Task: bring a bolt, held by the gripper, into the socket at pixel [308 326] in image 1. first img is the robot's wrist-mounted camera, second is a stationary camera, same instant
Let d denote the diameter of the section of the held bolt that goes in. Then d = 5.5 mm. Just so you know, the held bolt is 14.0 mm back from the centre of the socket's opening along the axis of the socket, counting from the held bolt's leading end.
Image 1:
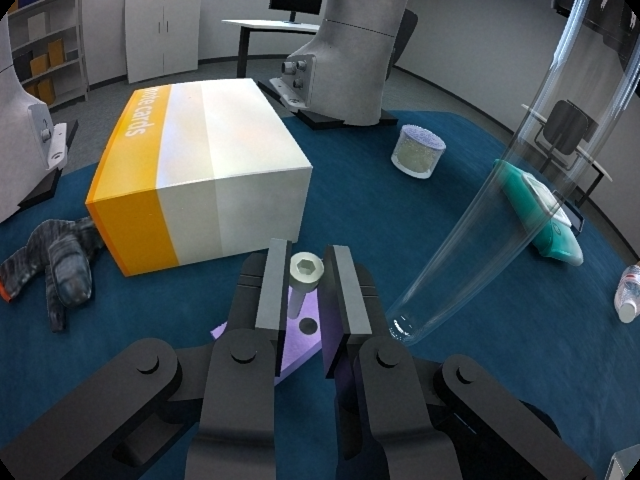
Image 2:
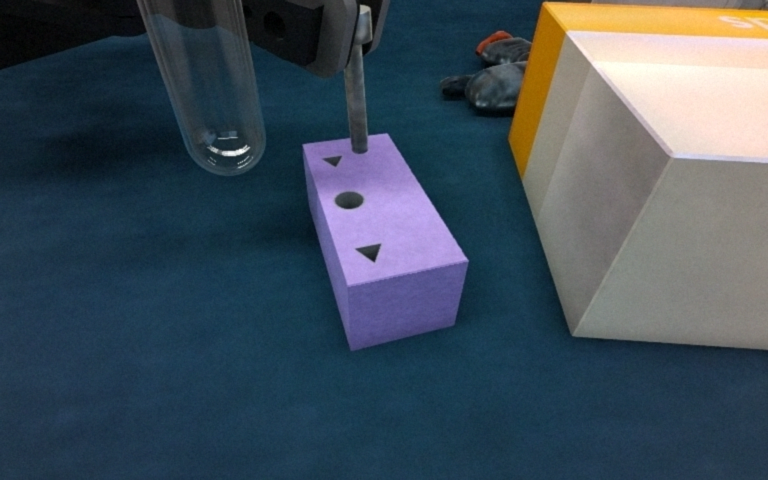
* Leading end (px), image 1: (292, 314)
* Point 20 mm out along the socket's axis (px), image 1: (315, 308)
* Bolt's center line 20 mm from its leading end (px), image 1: (298, 295)
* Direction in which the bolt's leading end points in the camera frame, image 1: [-0.19, 0.60, 0.78]
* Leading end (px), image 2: (360, 150)
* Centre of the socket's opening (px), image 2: (349, 200)
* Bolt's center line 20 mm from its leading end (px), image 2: (355, 90)
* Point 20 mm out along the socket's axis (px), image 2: (347, 147)
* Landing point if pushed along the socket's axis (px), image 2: (360, 185)
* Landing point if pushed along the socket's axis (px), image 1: (289, 325)
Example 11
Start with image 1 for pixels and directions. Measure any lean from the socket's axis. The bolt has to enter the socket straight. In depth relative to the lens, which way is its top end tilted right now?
Toward the lens
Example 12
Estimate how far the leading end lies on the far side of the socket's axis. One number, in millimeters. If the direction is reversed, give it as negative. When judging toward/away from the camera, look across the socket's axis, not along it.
-3.1
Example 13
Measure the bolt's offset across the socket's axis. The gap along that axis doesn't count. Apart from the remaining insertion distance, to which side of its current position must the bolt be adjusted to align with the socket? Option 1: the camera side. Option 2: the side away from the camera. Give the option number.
2
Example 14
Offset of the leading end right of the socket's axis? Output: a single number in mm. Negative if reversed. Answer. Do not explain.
-8.8
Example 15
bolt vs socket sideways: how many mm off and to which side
8.8 mm, left
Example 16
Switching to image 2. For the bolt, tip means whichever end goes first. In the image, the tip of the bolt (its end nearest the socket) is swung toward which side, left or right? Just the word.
right
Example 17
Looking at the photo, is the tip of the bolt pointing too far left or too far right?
It's pointing too far right.
